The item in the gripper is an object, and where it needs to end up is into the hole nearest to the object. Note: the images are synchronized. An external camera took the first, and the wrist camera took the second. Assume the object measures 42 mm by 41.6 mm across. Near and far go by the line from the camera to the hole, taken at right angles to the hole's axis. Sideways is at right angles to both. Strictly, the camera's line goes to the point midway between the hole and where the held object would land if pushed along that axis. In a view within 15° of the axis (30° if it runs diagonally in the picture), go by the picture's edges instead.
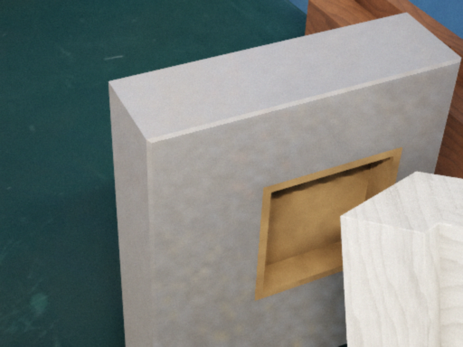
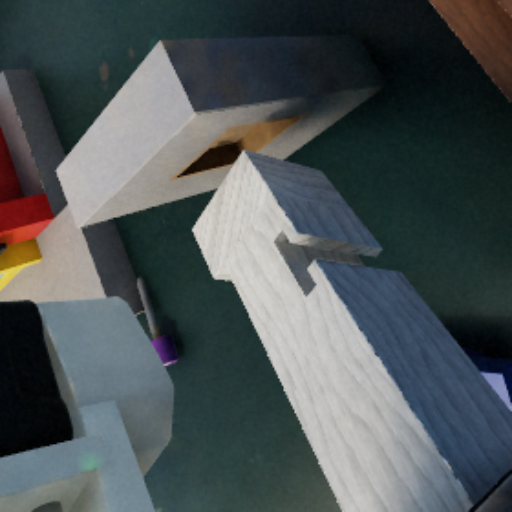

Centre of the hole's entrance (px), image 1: (326, 225)
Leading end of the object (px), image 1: (382, 258)
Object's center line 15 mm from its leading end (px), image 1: (427, 269)
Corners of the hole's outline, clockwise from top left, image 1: (271, 192), (393, 156), (374, 254), (262, 292)
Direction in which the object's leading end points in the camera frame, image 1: [-0.76, -0.14, 0.64]
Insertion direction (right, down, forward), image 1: [-0.43, -0.59, 0.68]
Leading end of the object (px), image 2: (257, 199)
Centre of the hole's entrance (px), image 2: (238, 147)
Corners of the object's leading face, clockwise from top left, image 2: (243, 148), (321, 170), (269, 242), (191, 229)
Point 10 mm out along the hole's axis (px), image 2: (248, 167)
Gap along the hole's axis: 25.1 mm
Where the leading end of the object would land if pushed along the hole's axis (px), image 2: (231, 145)
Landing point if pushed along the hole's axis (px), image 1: (338, 206)

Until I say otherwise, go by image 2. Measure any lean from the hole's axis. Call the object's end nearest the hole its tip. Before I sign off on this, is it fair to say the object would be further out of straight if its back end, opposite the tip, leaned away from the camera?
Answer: No

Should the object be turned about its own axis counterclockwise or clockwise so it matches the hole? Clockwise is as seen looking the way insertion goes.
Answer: Counterclockwise

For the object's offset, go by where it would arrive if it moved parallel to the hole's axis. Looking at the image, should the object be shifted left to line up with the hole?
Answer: No

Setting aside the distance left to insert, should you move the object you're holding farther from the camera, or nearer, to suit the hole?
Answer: Farther

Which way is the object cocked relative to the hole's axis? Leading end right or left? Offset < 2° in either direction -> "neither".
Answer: Left

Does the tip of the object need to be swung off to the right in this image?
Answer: Yes.

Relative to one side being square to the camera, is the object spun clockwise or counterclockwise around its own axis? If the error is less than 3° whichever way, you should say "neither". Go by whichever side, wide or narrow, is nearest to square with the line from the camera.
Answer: Counterclockwise

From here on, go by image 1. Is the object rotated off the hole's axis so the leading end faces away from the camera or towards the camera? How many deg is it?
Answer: Away, 3°

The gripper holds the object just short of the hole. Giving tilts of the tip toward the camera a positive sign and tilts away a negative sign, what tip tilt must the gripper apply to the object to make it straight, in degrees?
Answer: +3°

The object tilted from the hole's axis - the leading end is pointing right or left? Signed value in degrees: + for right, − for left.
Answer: -32

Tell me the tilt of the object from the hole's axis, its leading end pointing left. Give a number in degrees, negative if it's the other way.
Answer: +32
